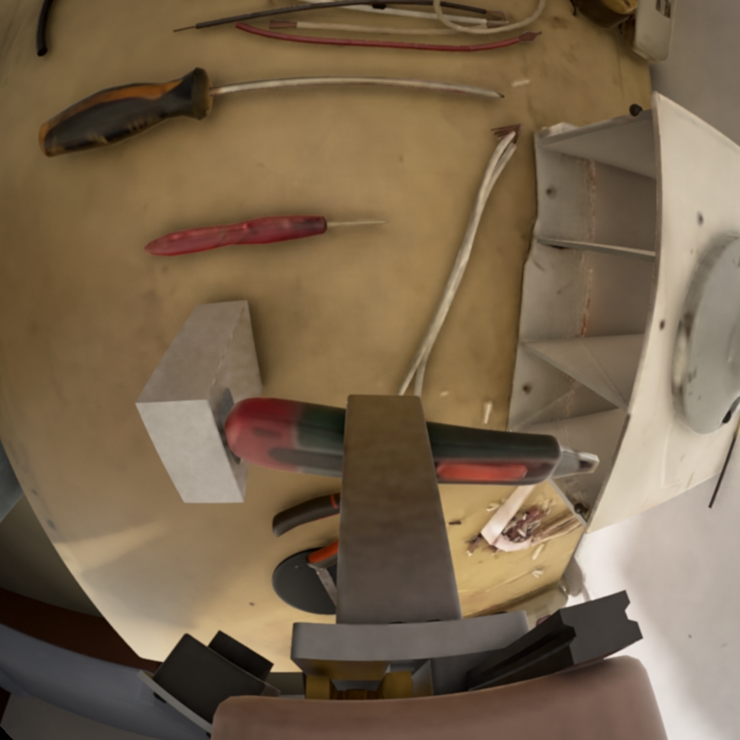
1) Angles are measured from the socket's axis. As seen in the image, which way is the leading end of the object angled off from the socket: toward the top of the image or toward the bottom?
top
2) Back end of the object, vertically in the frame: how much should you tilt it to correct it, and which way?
11°, up
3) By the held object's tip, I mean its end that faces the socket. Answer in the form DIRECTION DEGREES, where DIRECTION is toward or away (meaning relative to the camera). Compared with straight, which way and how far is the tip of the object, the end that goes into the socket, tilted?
away 9
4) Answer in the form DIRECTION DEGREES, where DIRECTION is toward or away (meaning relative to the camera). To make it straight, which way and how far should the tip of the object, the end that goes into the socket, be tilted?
toward 9
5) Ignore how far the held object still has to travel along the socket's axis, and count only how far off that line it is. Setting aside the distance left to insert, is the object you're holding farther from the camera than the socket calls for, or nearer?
Nearer
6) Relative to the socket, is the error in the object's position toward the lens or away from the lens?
Toward the lens
